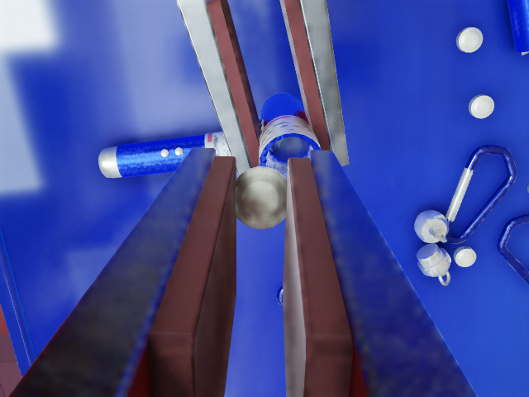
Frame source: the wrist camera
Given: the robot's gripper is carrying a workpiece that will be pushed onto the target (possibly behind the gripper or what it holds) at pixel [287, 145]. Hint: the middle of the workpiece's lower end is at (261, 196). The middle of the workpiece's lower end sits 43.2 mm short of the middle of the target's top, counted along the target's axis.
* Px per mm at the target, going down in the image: 4.2
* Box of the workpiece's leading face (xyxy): [231, 166, 291, 226]
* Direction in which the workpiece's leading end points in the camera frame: [0.02, -0.11, 0.99]
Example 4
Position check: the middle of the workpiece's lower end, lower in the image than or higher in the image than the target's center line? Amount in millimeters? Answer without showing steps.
3.0 mm higher
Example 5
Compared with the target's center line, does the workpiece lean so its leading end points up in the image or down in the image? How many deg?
14° down
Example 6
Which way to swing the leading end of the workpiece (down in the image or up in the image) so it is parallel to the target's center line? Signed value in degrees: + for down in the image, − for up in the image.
-14
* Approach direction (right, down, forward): [0.02, -0.34, 0.94]
